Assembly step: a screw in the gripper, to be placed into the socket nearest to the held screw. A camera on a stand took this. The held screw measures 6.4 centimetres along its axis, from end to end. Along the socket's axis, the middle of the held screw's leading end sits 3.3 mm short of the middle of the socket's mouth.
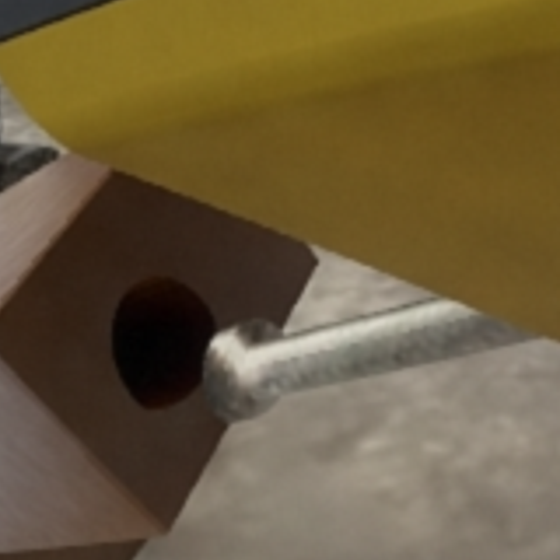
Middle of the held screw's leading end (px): (233, 371)
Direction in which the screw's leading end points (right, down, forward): [-0.66, 0.20, 0.72]
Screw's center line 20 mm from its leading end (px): (429, 326)

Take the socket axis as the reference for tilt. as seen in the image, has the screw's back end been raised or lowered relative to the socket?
it's been lowered.

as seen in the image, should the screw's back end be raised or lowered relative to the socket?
it should be raised.
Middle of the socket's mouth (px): (162, 339)

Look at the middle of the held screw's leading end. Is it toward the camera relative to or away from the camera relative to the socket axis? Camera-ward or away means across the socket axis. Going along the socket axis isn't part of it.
Away
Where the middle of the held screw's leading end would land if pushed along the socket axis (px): (207, 379)
